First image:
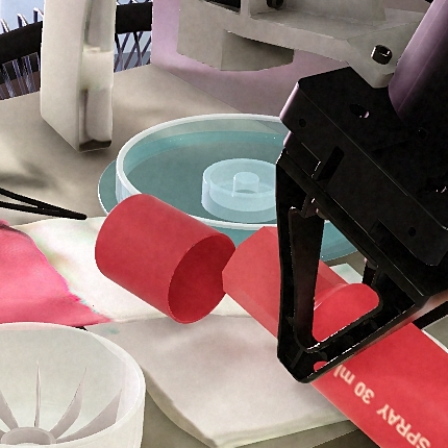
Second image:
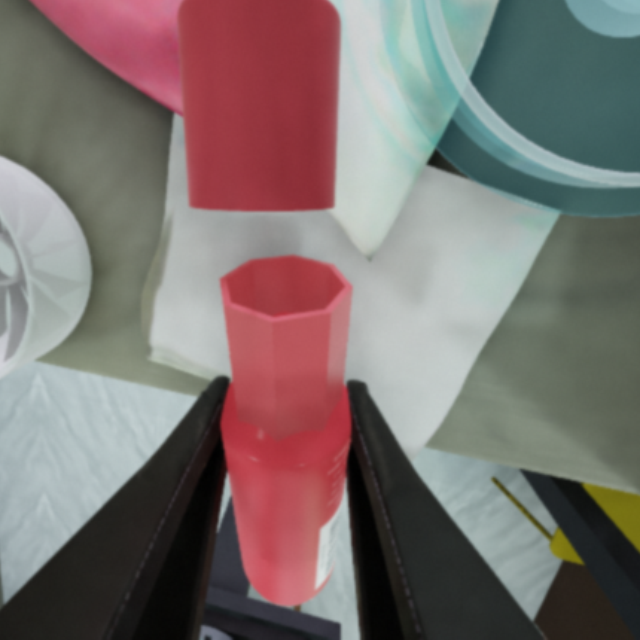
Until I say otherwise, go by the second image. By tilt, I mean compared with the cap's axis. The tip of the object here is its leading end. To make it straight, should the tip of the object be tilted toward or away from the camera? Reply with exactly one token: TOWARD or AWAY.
AWAY
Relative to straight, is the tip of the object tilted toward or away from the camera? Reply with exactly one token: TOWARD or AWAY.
TOWARD
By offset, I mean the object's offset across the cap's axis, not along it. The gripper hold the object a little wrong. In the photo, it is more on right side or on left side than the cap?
Right side
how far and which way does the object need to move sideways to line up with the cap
4.7 mm left
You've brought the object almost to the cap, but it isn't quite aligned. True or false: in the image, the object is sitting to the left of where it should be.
False
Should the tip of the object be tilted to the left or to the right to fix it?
The tip should be tilted to the right.
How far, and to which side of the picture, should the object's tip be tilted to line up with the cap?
1.5° to the right
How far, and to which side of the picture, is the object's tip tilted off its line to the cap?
1.5° to the left
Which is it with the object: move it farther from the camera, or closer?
Move it farther from the camera, 13.5 mm.
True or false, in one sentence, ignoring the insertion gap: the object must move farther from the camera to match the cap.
True, it must move farther from the camera.
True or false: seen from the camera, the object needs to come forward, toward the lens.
False
